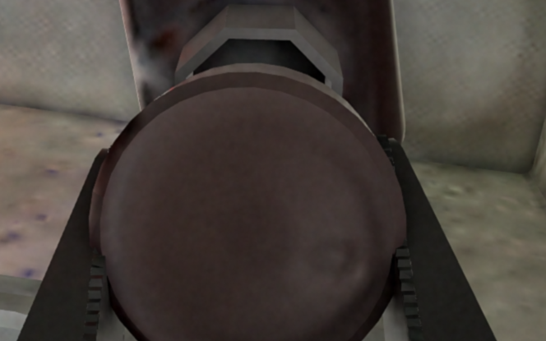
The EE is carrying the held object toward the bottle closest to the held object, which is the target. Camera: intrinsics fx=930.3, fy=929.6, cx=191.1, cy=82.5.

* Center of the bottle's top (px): [257, 108]
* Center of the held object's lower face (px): [251, 198]
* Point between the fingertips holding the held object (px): [247, 149]
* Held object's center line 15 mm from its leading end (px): [249, 233]
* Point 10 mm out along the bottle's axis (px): [255, 138]
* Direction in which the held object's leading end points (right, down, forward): [0.08, -0.07, 0.99]
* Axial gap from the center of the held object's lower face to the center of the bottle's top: 25.2 mm
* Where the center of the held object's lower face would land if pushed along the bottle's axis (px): [255, 110]

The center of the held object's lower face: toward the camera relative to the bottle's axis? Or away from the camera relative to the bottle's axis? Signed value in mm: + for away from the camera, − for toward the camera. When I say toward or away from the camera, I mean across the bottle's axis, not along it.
0.4

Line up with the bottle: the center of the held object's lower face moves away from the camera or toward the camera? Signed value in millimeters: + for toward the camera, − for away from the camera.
0.4

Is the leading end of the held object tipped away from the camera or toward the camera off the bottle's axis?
Away

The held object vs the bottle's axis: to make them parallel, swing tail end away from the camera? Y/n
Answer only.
Yes
